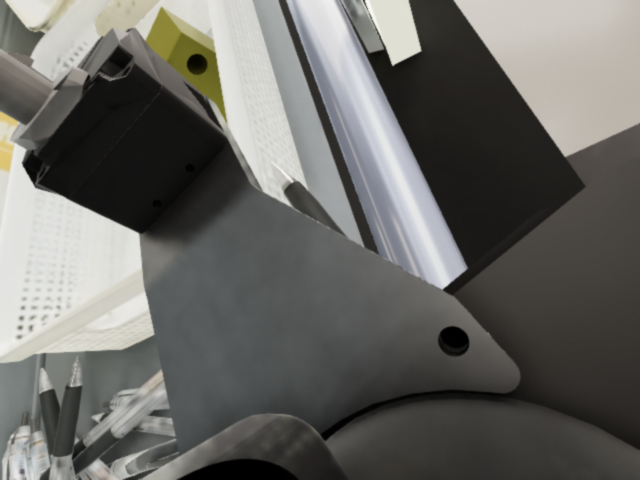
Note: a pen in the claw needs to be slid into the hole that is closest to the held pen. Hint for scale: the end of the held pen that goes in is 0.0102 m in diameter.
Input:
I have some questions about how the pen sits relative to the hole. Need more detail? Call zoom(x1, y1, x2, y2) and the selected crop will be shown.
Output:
zoom(100, 10, 360, 270)
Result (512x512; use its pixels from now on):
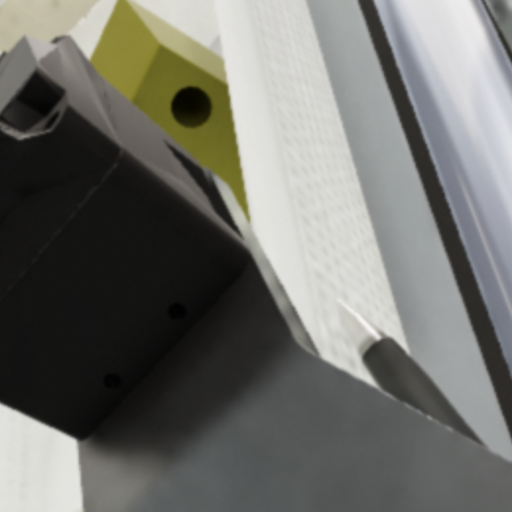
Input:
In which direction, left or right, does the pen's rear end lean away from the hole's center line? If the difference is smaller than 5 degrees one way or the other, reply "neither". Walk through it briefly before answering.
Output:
Leading end at (337,301)
30 mm back along its center line: (416,398)
If it were straight, that would be at (401,388)
The difference has a component of 17.1 px right
At about 4.66 px/mm, that's 17.1 / 4.66 = 3.7 mm
Its rear end leans asin(3.7 / 30) = 7° that way, so its leading end points left
Answer: Right
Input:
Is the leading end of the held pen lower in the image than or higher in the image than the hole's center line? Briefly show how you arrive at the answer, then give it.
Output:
Leading end at (337,301), hole at (191,107)
Gap along the axis ≈ 94.2 mm
Pushed straight in, it lands at (197,115)
Its miss has a component of 8.8 px down in the image
Scale that way ≈ 3.52 px/mm
Offset = 8.8 / 3.52 = 2.5 mm
Answer: Lower
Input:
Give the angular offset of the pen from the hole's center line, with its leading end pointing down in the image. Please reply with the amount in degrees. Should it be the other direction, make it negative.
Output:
-12
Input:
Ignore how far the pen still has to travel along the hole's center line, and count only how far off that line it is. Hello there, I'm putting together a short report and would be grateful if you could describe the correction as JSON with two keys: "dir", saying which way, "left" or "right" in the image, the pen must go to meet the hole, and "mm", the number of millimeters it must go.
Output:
{"dir": "left", "mm": 1.2}
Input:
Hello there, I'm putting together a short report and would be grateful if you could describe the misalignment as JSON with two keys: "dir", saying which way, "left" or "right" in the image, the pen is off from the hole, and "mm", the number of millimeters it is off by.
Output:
{"dir": "right", "mm": 1.2}
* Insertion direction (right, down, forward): [-0.50, -0.68, 0.53]
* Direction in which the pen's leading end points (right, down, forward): [-0.59, -0.74, 0.32]
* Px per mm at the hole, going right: 3.5
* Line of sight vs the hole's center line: 28 degrees
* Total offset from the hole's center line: 2.8 mm
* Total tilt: 14 degrees
